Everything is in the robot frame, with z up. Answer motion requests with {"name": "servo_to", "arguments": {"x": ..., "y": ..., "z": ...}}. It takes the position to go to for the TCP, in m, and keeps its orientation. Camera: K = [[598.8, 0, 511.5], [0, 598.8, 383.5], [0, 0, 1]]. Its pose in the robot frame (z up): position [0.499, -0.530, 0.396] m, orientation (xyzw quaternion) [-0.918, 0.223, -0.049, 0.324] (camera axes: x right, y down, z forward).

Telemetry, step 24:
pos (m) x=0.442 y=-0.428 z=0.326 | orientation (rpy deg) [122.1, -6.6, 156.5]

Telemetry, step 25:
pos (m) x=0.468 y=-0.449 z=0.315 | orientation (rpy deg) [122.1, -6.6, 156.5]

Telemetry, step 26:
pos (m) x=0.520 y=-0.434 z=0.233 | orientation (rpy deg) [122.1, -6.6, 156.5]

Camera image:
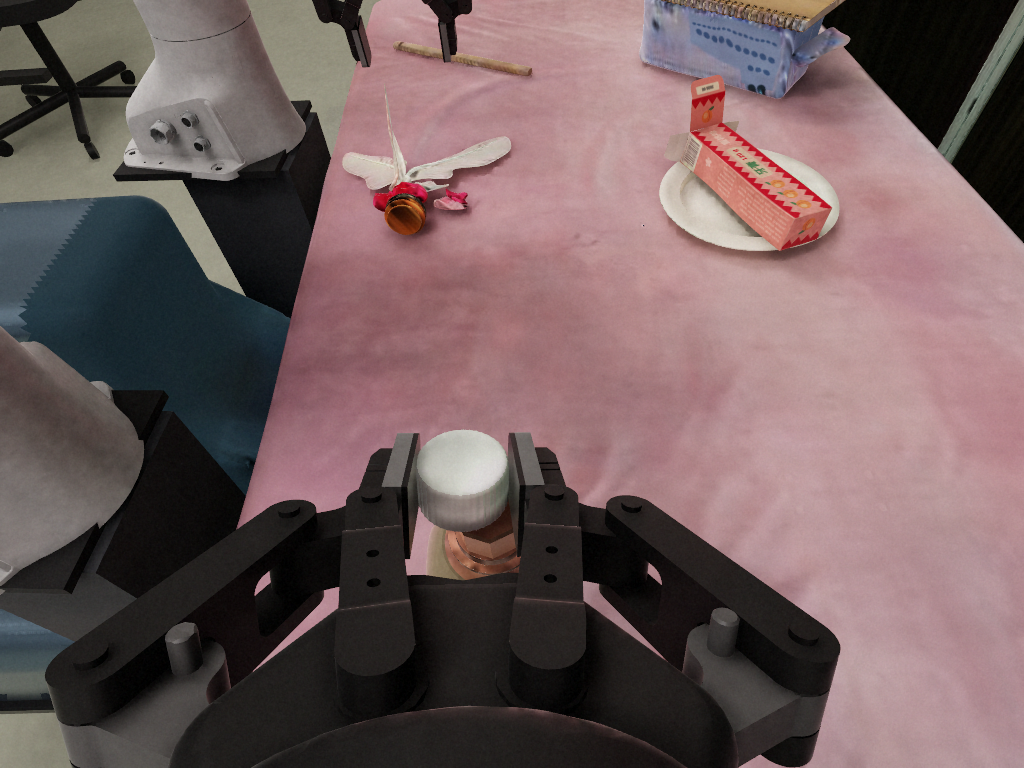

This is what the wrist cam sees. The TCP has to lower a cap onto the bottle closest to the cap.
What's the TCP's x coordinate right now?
0.520 m

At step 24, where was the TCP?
x=0.442 y=-0.428 z=0.326

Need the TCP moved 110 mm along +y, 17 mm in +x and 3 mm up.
{"name": "servo_to", "arguments": {"x": 0.537, "y": -0.324, "z": 0.236}}
